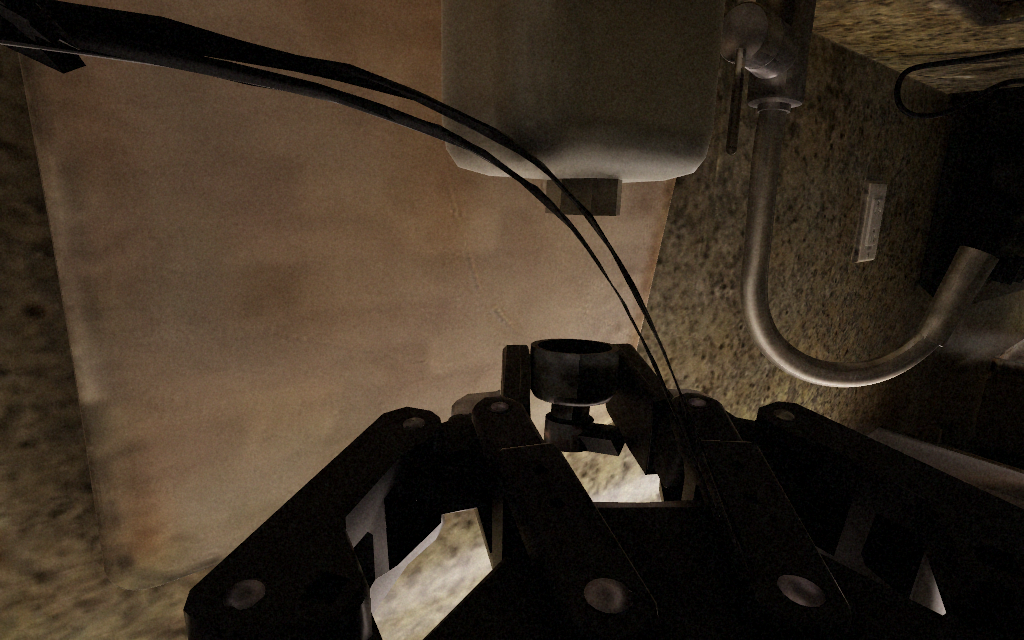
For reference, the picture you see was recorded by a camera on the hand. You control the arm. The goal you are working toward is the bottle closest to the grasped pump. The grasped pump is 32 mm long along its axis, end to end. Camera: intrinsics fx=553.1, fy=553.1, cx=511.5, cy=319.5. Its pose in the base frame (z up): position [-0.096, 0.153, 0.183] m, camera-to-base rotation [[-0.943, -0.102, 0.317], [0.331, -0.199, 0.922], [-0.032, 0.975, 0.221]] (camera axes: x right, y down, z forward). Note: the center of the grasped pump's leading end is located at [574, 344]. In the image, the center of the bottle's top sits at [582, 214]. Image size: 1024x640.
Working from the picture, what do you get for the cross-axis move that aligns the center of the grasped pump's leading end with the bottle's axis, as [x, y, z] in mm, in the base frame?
[-1.0, -4.6, 0.0]
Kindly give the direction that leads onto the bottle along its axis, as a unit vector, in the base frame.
[0.00, 0.00, -1.00]
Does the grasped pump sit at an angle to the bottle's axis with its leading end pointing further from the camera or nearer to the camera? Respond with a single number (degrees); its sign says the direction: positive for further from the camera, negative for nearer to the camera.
3
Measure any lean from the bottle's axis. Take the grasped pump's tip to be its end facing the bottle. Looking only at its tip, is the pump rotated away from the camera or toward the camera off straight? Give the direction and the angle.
Away from the camera, 3°
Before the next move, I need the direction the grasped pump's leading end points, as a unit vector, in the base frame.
[0.00, 0.05, -1.00]
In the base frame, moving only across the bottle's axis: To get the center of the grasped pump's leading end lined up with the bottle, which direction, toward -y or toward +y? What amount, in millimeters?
-y, 5 mm
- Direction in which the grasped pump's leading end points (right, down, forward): [0.05, -0.98, -0.17]
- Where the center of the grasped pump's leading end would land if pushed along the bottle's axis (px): [582, 213]
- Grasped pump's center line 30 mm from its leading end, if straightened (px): [569, 440]
